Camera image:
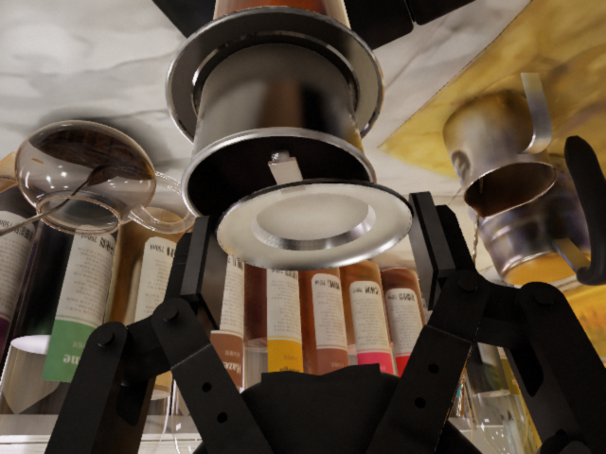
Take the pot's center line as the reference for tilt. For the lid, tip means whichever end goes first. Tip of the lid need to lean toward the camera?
No
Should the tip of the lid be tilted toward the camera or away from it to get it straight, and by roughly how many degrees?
Away from the camera, 3°
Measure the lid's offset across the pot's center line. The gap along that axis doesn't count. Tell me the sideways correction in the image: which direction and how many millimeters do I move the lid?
Left, 11.9 mm
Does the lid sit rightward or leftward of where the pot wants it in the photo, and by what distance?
Rightward, 11.9 mm
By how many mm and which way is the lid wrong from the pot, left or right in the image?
11.9 mm right
